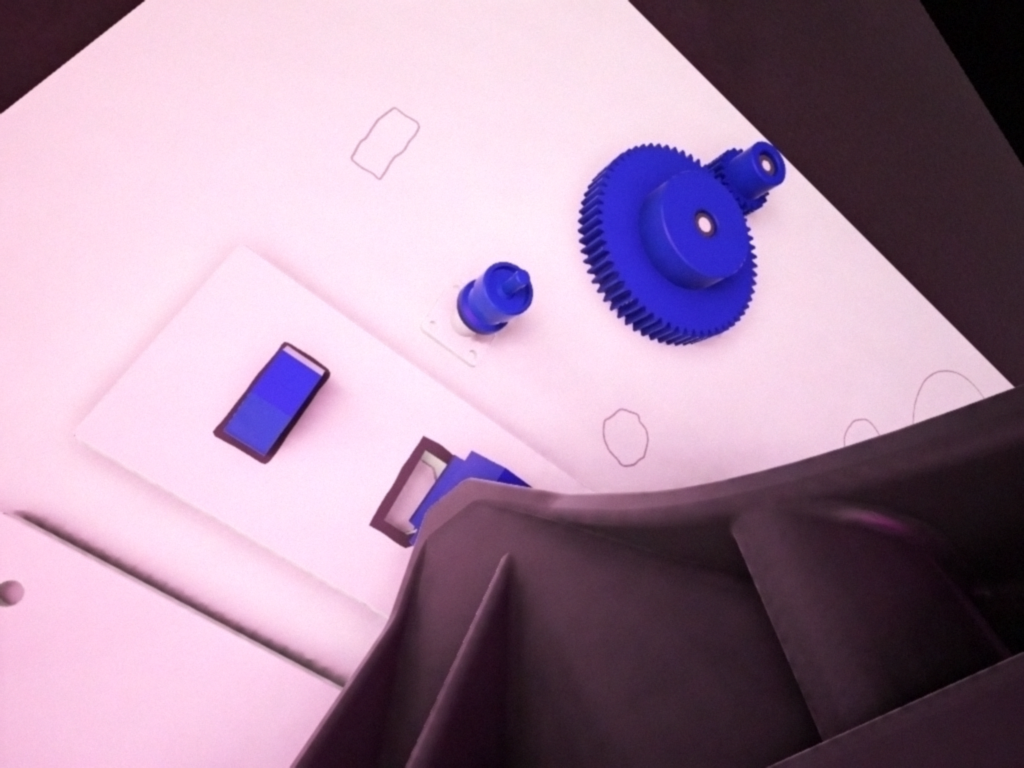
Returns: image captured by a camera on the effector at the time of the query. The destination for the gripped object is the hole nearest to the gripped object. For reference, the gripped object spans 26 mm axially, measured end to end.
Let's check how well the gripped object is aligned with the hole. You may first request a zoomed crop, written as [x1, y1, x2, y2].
[330, 400, 520, 590]
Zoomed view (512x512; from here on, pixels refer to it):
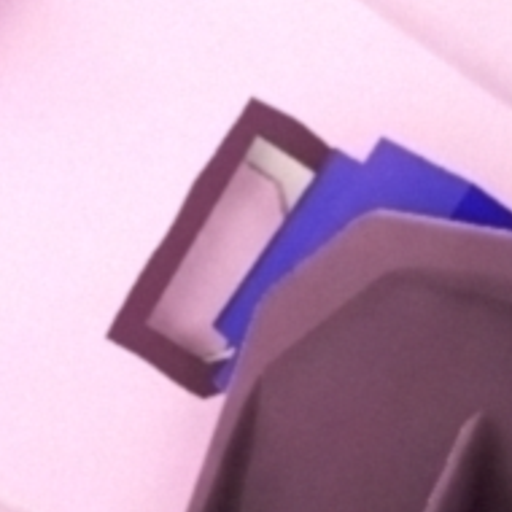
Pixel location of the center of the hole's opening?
(251, 256)
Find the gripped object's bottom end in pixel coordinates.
(311, 260)
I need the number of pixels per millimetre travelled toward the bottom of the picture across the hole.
12.3
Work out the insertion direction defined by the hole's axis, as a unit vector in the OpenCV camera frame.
[-0.45, 0.21, 0.87]
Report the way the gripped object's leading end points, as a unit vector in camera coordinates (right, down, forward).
[-0.43, -0.10, 0.90]
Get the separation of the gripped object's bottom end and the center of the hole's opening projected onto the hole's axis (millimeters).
8 mm
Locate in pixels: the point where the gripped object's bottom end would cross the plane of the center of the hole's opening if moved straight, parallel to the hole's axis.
(277, 266)
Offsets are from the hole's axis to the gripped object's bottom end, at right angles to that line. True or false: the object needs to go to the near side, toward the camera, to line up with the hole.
True
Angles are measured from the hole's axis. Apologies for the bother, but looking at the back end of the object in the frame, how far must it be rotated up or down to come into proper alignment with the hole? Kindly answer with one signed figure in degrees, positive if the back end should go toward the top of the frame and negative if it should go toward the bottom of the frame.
+18°
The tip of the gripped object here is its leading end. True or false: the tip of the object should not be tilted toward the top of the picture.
True
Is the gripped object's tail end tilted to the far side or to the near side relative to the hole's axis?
near side
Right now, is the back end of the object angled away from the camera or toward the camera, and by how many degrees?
Toward the camera, 4 degrees
